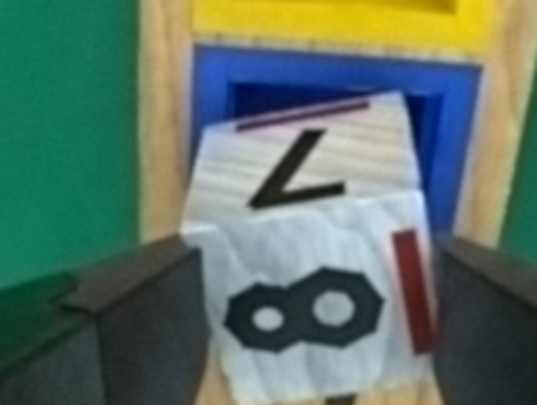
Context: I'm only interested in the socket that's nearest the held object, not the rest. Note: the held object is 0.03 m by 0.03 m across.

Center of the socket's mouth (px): [326, 179]
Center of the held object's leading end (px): [321, 194]
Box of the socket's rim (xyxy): [222, 81, 440, 265]
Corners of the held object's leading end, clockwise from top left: [204, 125], [402, 90], [430, 257], [250, 287]
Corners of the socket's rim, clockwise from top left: [229, 81], [440, 95], [412, 265], [222, 255]
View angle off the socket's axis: 31°
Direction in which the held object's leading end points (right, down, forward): [-0.01, -0.45, 0.89]
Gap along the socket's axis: 4.8 mm
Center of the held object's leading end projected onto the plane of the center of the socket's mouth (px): [321, 178]
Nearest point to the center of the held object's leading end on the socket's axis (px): [327, 195]
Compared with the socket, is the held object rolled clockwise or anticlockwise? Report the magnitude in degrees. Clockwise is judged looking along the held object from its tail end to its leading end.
Anticlockwise, 16°
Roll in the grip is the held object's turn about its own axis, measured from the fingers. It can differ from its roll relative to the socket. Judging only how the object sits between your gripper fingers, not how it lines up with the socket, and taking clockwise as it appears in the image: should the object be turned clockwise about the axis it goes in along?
Yes
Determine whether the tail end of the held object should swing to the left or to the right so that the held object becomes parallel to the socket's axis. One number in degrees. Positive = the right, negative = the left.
1
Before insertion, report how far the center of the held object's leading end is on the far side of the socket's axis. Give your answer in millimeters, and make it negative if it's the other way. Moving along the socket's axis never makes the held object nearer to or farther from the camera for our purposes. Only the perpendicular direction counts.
-0.2
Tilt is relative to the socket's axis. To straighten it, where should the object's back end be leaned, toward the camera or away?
It should be leaned away from the camera.
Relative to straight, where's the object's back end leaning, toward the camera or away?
It's leaning toward the camera.
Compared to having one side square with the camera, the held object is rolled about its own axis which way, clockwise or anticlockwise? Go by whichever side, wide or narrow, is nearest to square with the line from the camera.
Anticlockwise
